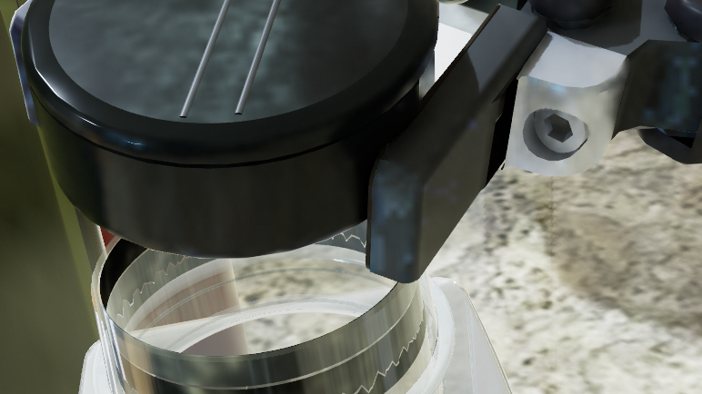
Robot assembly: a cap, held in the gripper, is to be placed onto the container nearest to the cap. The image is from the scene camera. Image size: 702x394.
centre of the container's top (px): [253, 254]
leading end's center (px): [238, 122]
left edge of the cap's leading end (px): [47, 149]
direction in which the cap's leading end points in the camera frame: [0.08, 0.65, 0.75]
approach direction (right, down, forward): [0.16, 0.79, 0.59]
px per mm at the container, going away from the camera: 3.8
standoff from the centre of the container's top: 17.4 mm
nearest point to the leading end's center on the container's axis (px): [234, 149]
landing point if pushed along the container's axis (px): [256, 224]
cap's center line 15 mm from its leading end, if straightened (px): [221, 24]

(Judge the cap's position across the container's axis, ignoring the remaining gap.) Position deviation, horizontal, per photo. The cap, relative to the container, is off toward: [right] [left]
Right

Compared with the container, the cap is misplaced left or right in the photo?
Right

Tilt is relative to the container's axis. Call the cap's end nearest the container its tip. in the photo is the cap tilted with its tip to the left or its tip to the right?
left

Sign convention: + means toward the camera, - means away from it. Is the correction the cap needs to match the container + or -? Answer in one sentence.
The correction is +.

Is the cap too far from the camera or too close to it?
Too far from the camera, by 7.7 mm.

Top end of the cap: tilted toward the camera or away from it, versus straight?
Toward

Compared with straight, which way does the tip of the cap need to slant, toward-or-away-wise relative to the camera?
Toward the camera
